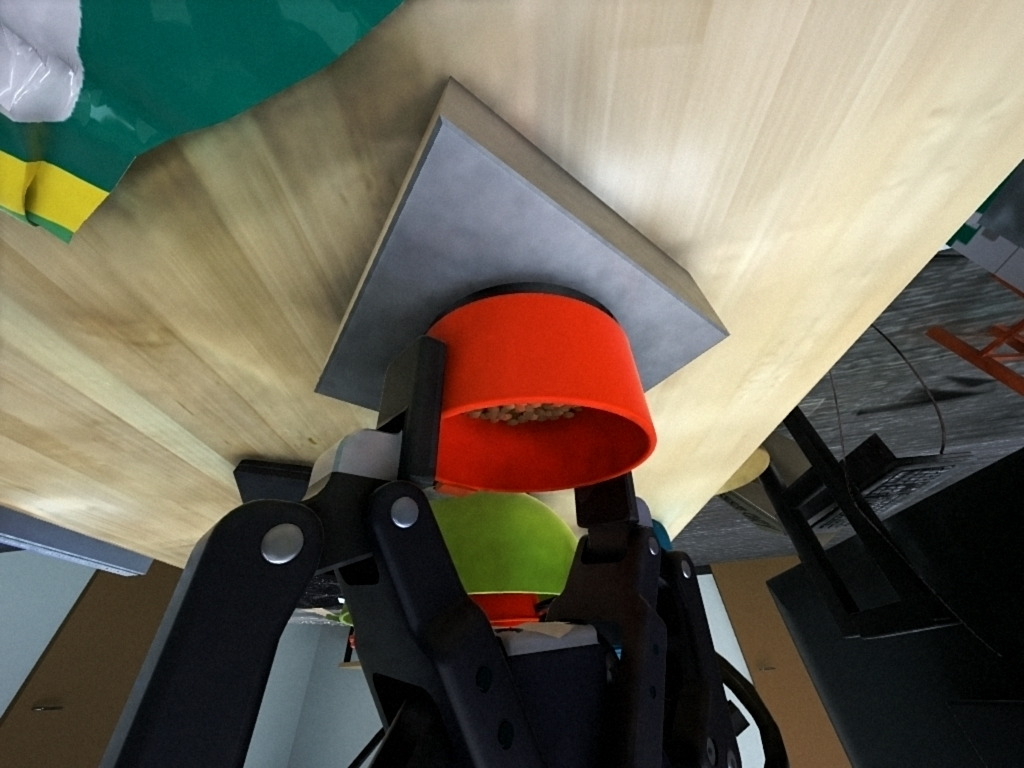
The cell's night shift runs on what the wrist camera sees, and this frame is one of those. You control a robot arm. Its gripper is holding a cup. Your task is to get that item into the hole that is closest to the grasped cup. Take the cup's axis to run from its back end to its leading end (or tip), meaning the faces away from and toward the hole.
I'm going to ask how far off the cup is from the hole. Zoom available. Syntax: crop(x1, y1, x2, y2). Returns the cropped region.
crop(260, 120, 680, 540)
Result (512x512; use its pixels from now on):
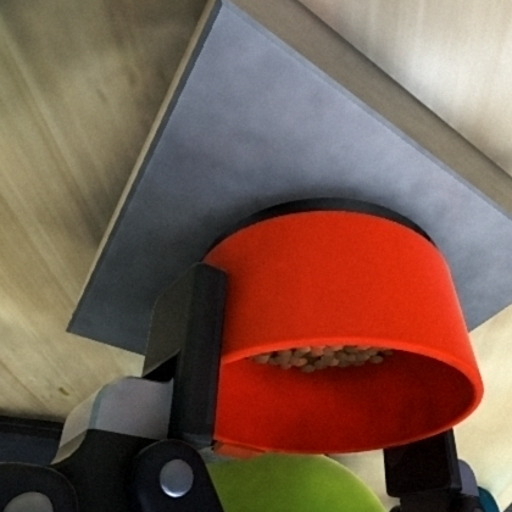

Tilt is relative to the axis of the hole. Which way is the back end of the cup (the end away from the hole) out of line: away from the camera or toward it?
Away from the camera

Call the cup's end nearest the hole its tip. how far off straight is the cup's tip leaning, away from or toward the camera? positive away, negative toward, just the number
-8°

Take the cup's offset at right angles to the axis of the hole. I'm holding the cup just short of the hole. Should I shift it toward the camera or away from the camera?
I should shift it away from the camera.

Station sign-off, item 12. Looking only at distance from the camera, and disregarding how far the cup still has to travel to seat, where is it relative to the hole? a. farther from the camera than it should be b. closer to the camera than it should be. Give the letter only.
b

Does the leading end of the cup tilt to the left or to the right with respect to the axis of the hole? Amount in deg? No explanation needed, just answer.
3° right

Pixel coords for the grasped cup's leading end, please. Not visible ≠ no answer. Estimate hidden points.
[321, 302]

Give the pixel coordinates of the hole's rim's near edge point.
[308, 198]

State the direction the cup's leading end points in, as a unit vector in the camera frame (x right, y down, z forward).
[-0.02, -0.85, 0.53]

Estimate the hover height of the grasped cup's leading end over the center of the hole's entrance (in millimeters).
7.6

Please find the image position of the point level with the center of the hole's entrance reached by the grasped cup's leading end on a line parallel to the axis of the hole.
[319, 283]
